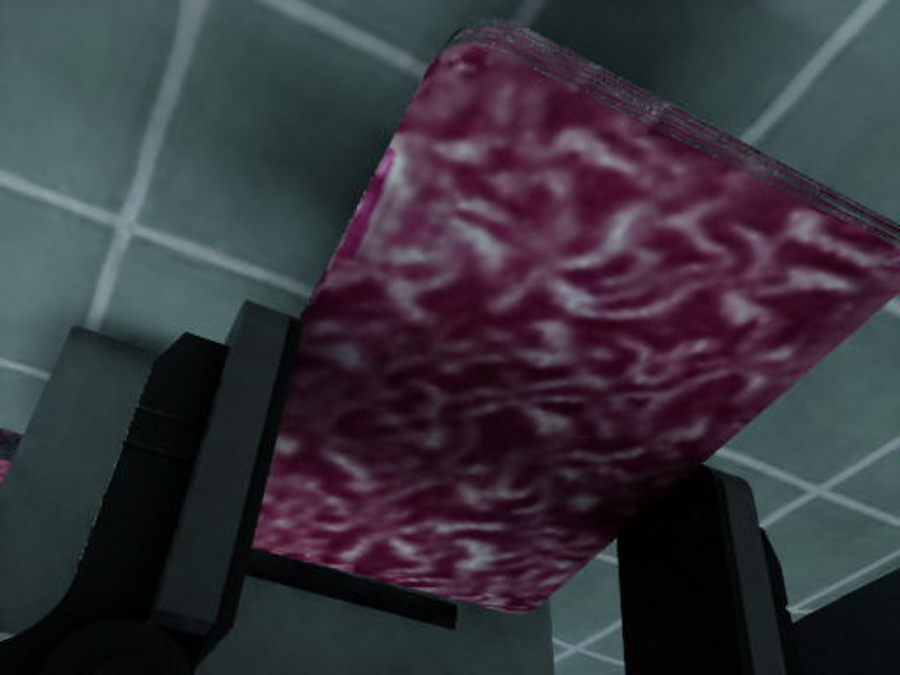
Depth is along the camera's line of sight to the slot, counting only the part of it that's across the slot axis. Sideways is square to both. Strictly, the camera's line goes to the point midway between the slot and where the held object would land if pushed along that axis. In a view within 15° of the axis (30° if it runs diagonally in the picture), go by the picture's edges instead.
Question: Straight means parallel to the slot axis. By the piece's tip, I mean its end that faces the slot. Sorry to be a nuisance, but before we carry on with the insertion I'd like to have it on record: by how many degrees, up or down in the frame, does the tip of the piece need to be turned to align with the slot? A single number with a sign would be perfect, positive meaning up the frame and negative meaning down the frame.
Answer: +4.0°
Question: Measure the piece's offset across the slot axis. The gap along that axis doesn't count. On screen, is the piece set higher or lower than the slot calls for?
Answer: lower
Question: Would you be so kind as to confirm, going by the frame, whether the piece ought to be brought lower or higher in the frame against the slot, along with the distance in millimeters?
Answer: Higher, 5.7 mm
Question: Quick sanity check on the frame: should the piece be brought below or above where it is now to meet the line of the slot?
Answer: Above
